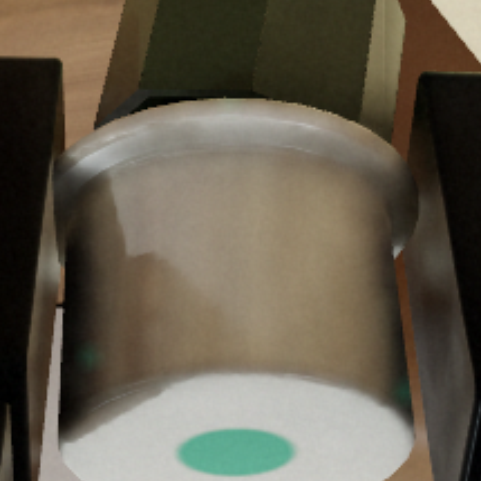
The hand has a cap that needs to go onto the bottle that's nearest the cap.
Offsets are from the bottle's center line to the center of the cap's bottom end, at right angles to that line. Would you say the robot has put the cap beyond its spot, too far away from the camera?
No
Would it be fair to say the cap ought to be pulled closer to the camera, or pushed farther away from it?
pushed
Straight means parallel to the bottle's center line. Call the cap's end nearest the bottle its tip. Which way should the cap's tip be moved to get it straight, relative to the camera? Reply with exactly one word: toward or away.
toward
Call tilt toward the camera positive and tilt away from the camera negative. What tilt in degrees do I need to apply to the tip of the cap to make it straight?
+8°
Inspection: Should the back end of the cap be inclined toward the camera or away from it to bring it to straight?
The back end should be inclined 8° away from the camera.
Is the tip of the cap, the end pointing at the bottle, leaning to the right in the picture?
No
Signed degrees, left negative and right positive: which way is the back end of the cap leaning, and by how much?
+12°
